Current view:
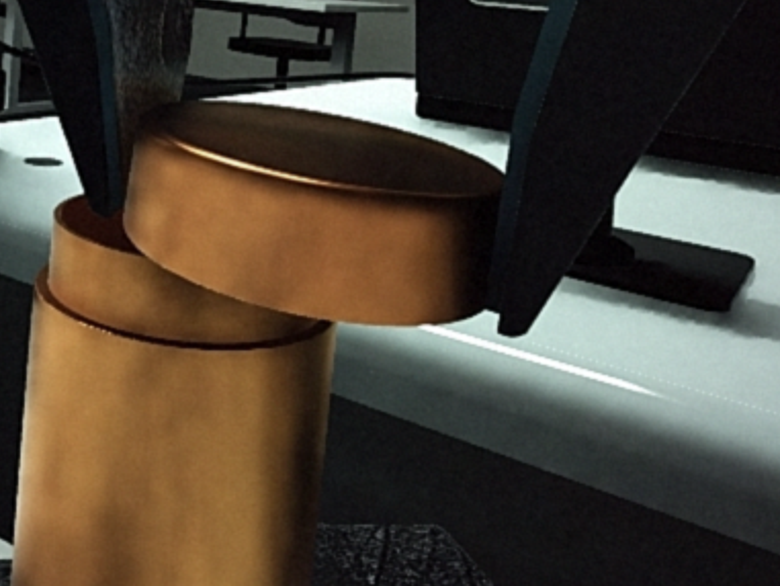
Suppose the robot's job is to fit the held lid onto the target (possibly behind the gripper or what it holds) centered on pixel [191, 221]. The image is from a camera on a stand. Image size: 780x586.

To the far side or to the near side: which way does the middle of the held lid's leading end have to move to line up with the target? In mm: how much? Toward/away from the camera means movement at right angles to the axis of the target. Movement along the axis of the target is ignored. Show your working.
Lower end at (303, 249), target at (191, 221)
Gap along the axis ≈ 3.2 mm
Pushed straight on, it lands at (300, 283)
Its miss has a component of 49.3 px to the near side
Scale that way ≈ 2.84 px/mm
Offset = 49.3 / 2.84 = 17.4 mm
So: 17.4 mm to the far side
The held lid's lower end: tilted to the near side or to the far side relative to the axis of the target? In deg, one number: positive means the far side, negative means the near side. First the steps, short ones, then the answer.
If it were straight, the held lid would be seen about 74° from end-on
It's seen about 73° from end-on
Its tail end leans 74 - 73 = 1° to the near side, so its lower end points to the far side
So: +1
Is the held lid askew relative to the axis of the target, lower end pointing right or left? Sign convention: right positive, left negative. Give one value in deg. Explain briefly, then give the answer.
Lower end at (303, 249)
10 mm back along its center line: (321, 142)
If it were straight, that would be at (313, 141)
The difference has a component of 7.5 px right
At about 11.21 px/mm, that's 7.5 / 11.21 = 0.7 mm
Its tail end leans asin(0.7 / 10) = 4° that way, so its lower end points left
So: -4
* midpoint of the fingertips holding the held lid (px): (305, 253)
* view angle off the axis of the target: 75°
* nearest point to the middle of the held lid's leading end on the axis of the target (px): (194, 192)
